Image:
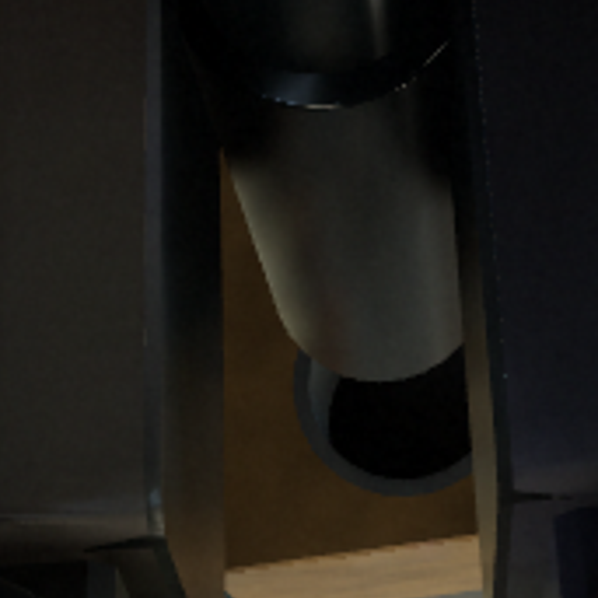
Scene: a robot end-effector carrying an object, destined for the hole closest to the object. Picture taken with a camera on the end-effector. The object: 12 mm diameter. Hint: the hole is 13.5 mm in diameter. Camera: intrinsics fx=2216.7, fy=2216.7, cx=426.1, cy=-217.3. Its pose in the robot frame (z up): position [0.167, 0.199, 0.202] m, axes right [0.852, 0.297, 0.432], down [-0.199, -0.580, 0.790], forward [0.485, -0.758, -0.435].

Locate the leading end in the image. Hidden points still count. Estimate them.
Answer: (380, 275)

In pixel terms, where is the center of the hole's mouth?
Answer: (404, 380)

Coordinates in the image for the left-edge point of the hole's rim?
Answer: (308, 381)

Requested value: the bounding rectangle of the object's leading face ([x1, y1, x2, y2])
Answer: [274, 172, 487, 382]

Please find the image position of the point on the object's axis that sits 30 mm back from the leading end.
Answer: (343, 79)

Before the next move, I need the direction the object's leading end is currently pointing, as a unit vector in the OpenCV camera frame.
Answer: [0.04, 0.48, 0.88]

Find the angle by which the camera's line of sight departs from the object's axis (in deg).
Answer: 17°

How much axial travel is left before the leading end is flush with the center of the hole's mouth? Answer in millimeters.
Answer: Hard to tell from nearly end-on: probably 28 to 45 mm. A look from the side would settle it.

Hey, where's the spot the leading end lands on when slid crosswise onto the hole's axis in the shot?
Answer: (361, 242)

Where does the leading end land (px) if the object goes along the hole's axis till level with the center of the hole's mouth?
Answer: (420, 407)

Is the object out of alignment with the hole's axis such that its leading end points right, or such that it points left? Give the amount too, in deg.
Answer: Left, 1°

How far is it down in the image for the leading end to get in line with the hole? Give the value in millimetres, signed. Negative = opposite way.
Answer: -1.9

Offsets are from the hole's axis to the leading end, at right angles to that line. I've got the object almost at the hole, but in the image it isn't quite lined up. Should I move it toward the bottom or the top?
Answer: top

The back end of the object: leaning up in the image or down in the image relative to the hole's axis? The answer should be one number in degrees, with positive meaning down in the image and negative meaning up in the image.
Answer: -1

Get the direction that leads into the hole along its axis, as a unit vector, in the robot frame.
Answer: [0.39, -0.92, 0.00]

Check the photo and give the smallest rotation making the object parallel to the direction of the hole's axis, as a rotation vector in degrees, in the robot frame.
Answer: [1, 0, 2]

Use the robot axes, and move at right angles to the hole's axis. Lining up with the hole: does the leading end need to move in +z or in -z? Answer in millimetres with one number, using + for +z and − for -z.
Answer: -2.2

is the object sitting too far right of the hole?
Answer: yes

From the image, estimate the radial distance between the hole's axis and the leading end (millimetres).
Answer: 2.2 mm
